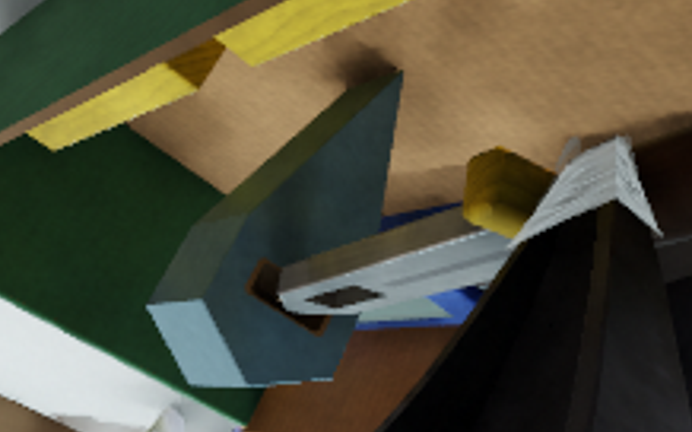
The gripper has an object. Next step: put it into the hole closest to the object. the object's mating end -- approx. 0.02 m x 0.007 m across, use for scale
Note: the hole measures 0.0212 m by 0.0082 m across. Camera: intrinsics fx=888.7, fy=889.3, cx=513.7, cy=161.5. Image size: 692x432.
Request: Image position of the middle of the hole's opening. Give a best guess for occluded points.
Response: (291, 298)

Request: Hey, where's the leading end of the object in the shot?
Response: (294, 297)

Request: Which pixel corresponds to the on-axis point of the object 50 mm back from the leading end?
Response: (418, 261)

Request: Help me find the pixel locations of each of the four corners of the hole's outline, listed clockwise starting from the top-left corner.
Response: (265, 261), (330, 304), (317, 333), (249, 291)

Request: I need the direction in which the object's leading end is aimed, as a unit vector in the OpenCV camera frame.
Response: [-0.67, 0.25, 0.69]

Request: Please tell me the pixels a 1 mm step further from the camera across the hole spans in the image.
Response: 3.6

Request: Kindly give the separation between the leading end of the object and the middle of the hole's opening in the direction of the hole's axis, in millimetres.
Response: 1.8 mm

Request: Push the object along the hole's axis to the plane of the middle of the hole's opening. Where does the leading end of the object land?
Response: (289, 298)

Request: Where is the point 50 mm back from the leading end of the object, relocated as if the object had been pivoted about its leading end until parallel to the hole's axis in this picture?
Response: (427, 285)

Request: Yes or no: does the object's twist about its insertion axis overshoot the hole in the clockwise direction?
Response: No

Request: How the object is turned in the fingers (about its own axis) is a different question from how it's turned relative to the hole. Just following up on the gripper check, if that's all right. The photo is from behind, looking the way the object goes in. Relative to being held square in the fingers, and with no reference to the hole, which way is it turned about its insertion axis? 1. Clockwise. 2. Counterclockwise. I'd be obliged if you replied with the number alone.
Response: 2

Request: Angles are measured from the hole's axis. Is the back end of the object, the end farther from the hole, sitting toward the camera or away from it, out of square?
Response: Toward the camera

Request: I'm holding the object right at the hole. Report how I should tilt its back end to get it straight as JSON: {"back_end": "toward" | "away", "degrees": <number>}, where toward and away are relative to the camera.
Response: {"back_end": "away", "degrees": 1.9}

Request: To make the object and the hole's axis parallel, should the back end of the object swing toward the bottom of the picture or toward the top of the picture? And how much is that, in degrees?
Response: Down, 5.7°

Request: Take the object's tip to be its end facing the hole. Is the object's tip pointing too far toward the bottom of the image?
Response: Yes
